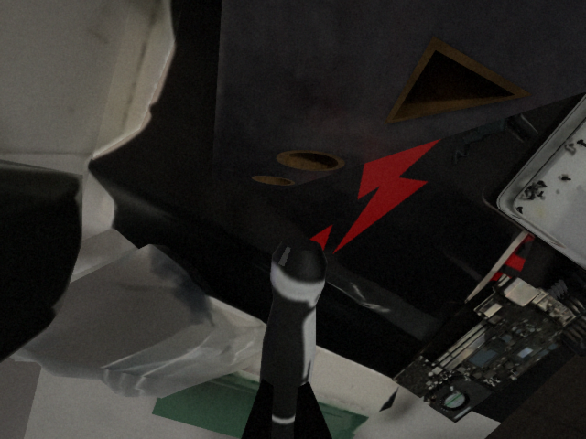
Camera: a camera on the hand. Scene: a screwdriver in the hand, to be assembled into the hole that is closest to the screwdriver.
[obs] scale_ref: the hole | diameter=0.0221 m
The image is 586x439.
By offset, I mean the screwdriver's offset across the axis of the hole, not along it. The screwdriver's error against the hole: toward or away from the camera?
Toward
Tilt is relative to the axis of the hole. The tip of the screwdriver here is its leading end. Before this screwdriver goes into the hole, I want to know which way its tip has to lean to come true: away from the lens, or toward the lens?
Away from the lens
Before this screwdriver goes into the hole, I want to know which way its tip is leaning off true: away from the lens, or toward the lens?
Toward the lens
